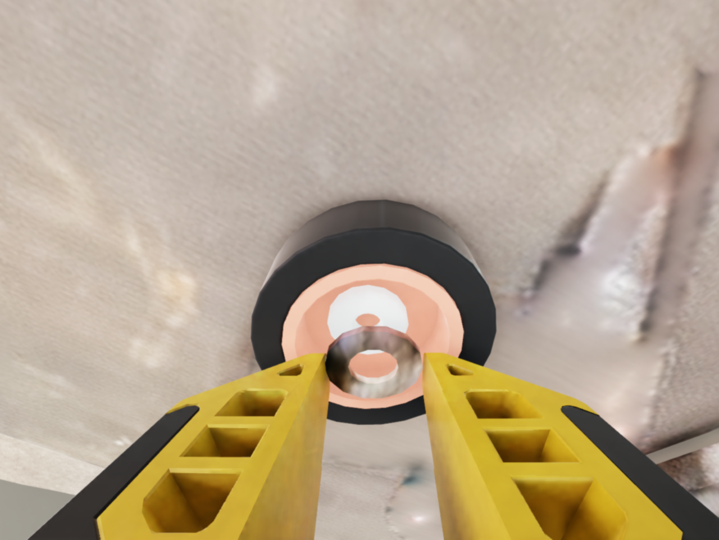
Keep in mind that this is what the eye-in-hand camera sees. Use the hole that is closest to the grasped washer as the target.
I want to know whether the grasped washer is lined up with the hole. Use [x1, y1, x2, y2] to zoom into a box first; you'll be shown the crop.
[240, 170, 570, 500]
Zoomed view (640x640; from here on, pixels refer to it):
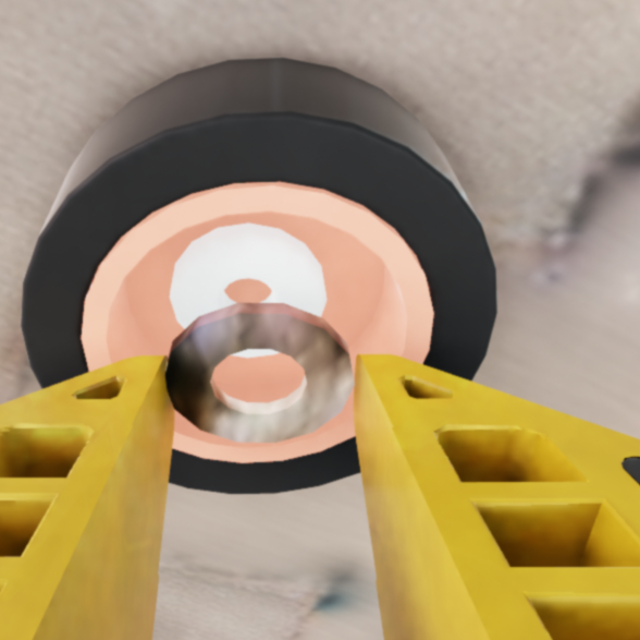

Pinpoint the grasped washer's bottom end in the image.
[258, 371]

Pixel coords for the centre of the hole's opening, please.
[253, 343]

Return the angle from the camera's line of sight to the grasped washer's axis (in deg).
47 deg

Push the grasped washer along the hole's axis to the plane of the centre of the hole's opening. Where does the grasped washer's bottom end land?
[258, 352]

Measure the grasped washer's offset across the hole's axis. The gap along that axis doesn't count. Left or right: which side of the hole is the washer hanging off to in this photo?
right

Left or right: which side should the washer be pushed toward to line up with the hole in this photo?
left

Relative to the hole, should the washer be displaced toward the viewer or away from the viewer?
Toward the viewer

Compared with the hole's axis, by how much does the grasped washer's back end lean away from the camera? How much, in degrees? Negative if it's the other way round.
1
